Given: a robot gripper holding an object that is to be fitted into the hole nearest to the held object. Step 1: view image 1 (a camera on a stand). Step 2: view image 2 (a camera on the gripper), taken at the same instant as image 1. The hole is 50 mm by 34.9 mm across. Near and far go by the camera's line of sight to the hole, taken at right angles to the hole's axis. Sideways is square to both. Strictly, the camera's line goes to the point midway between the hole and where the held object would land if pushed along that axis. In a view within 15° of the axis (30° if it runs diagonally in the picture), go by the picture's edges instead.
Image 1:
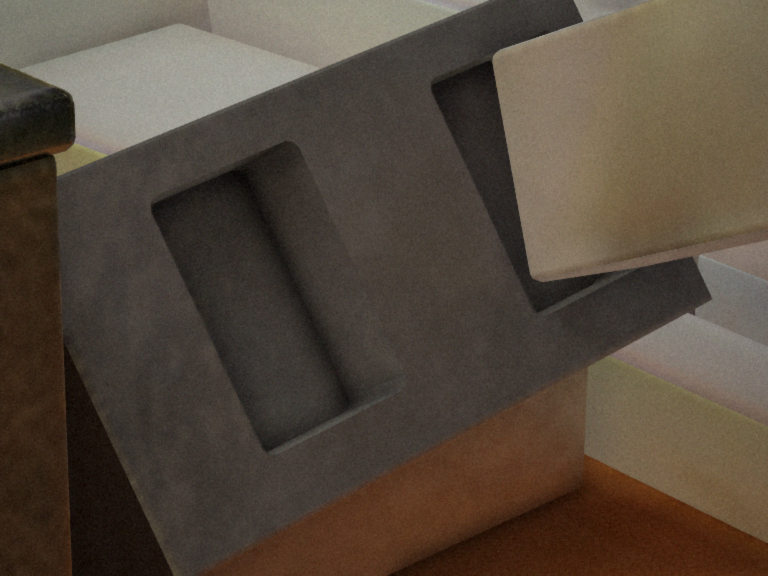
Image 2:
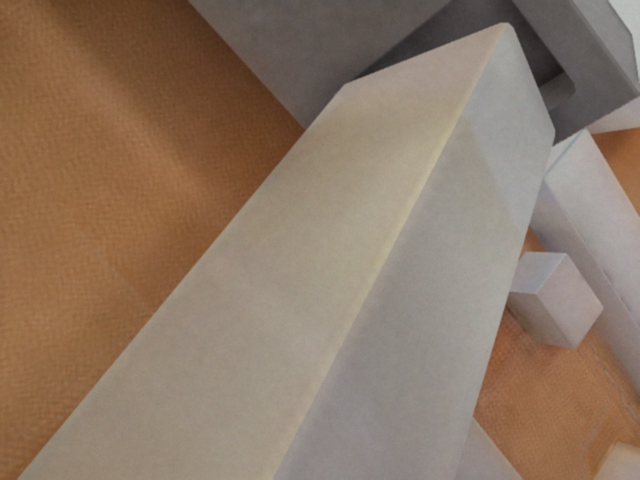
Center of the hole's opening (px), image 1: (545, 170)
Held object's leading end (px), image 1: (566, 161)
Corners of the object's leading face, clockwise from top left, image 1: (487, 53), (603, 43), (643, 266), (528, 283)
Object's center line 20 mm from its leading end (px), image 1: (633, 142)
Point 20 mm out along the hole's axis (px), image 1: (608, 141)
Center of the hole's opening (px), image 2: (447, 94)
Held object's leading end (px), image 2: (445, 107)
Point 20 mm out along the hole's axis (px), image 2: (433, 131)
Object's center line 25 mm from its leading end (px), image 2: (415, 161)
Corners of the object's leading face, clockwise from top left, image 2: (342, 83), (511, 16), (558, 133), (393, 179)
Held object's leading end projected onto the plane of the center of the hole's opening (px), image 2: (449, 97)
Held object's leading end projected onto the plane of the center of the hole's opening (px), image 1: (548, 169)
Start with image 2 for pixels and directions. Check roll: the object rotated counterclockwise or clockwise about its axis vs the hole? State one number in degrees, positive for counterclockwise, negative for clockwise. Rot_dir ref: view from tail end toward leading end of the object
-14.0
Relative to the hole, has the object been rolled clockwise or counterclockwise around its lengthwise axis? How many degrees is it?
14.0° clockwise
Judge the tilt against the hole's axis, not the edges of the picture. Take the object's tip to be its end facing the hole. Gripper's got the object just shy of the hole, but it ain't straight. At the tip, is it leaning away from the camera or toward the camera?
Toward
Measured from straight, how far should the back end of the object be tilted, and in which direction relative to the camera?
4.5°, toward the camera
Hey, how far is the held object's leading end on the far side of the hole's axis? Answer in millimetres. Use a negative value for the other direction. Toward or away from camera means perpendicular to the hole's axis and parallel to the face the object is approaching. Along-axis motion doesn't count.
0.5
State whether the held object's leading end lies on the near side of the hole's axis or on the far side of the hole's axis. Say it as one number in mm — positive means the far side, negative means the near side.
0.5
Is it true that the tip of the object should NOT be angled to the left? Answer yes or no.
no
